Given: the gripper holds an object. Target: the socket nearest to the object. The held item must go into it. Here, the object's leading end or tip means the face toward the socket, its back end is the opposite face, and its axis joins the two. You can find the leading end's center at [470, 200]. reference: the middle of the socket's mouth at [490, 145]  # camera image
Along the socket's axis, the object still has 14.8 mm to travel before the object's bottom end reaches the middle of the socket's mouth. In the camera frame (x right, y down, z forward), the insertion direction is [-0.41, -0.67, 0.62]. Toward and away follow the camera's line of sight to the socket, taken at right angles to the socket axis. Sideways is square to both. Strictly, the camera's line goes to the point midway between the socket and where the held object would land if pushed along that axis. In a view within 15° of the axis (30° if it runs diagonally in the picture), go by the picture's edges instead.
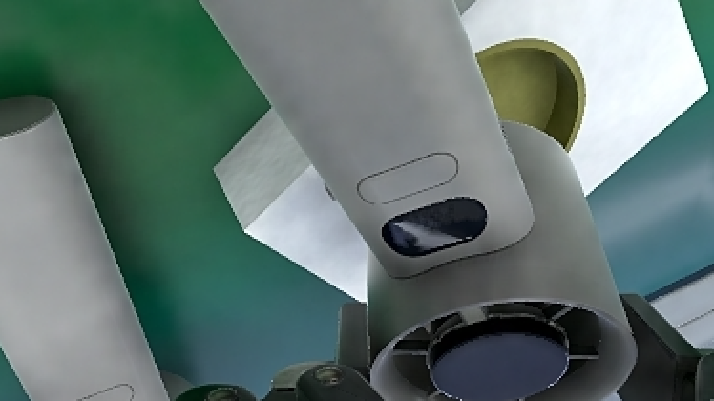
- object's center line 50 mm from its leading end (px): [497, 362]
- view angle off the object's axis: 46°
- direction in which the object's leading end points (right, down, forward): [-0.03, -0.79, 0.61]
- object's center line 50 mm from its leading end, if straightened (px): [584, 334]
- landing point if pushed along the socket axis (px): [443, 168]
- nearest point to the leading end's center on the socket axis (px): [519, 175]

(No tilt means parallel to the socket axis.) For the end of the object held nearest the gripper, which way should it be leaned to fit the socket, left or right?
right

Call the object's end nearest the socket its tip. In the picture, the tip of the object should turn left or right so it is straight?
left
